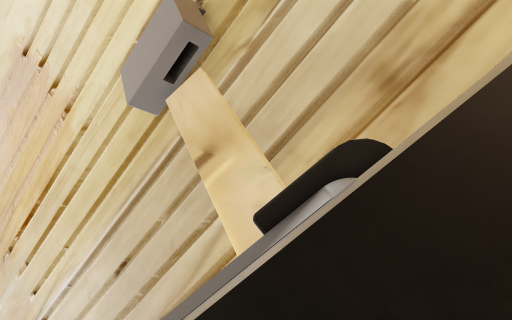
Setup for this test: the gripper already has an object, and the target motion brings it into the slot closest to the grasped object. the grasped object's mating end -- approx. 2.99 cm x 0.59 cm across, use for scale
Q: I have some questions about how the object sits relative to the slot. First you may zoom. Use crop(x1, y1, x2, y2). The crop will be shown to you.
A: crop(70, 0, 300, 230)
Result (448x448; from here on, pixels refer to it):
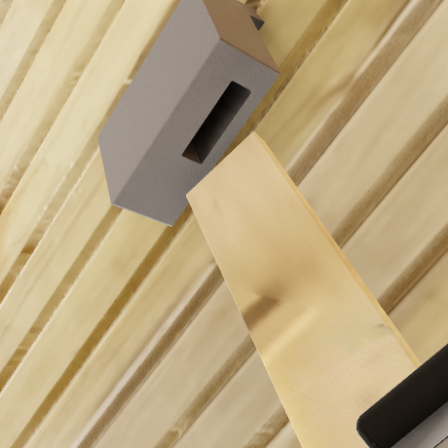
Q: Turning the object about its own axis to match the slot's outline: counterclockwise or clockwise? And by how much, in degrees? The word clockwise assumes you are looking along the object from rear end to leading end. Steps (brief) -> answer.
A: Across its leading end, its midline runs from (191, 200) to (258, 135)
Matched to the slot, that would run from (201, 206) to (249, 128)
So it's rolled about 15° clockwise
Answer: Counterclockwise, 15°
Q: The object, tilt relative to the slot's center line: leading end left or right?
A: Left
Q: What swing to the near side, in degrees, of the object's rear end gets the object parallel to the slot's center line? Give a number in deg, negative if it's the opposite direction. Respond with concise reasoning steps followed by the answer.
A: If it were straight, the object would be seen about 36° from end-on
It's seen about 29° from end-on
Its rear end leans 36 - 29 = 7° to the near side, so its leading end points to the far side
Answer: -7
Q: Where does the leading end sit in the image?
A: (225, 168)
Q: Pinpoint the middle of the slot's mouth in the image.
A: (216, 123)
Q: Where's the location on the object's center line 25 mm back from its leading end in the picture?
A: (246, 205)
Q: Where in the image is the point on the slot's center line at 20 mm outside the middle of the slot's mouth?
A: (229, 157)
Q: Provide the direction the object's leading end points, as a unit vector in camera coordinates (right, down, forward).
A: [-0.38, -0.58, 0.72]
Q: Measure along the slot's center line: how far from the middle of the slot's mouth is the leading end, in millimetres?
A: 23.9 mm
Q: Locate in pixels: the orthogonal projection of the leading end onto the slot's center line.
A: (232, 164)
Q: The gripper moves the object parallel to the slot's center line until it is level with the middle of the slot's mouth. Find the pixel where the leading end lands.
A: (209, 127)
